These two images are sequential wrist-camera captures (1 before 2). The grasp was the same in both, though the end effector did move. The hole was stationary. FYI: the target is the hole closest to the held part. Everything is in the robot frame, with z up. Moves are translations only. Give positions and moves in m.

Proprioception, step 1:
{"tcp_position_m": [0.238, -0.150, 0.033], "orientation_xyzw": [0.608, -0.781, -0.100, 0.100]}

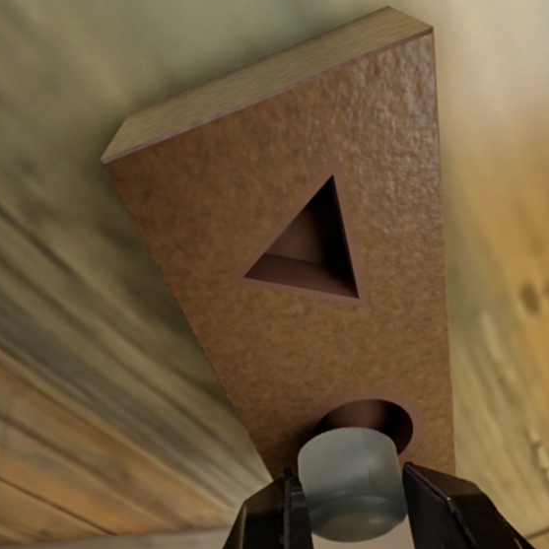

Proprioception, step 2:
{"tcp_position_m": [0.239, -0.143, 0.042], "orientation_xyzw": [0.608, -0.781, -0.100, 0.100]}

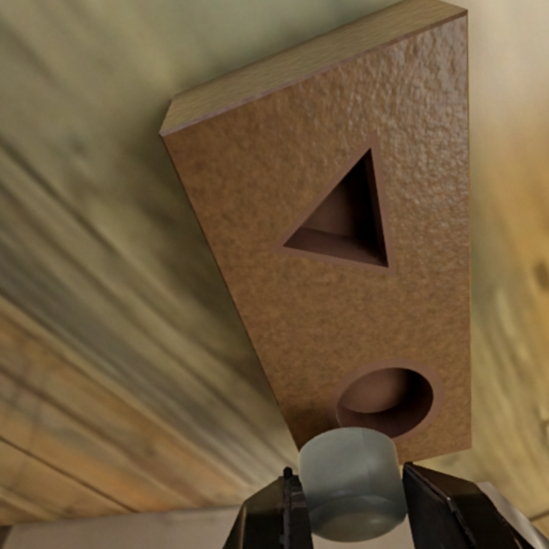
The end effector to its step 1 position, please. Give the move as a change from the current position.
[-0.001, -0.007, -0.009]
